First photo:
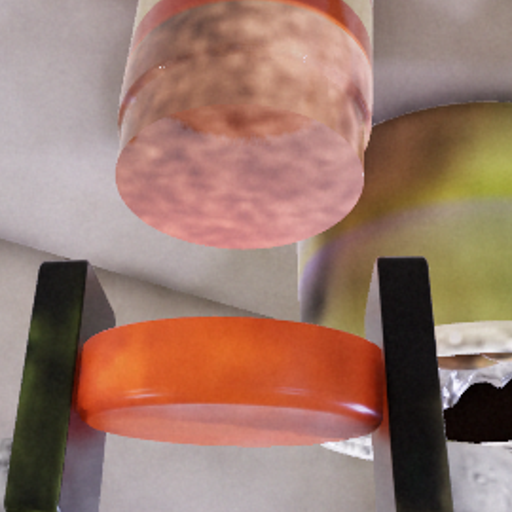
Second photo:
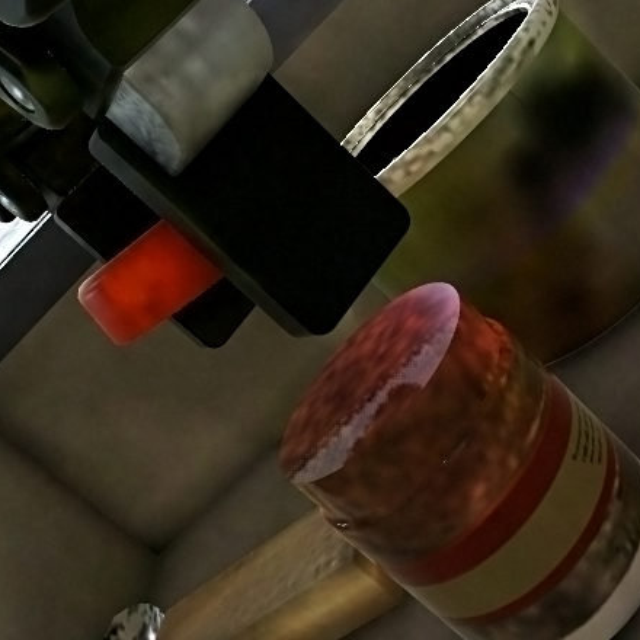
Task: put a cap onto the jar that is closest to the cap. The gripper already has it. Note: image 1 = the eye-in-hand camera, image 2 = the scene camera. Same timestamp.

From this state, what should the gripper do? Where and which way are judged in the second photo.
Tilt the cap's rear end 9 degrees toward the bottom of the picture and 3 degrees toward the viewer, pivoting on its leading end. Then slide it straight on.
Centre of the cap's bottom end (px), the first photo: [232, 356]
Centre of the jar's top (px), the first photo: [237, 186]
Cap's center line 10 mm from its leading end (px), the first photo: [230, 425]
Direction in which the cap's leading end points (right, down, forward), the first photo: [0.03, -0.96, 0.29]
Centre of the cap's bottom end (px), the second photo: [231, 253]
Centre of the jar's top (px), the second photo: [365, 376]
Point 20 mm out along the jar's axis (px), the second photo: [274, 294]
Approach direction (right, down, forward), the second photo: [0.72, 0.67, 0.18]
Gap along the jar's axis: 29 mm
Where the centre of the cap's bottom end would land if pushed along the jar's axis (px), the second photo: [365, 374]
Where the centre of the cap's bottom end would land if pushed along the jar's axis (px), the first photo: [239, 187]
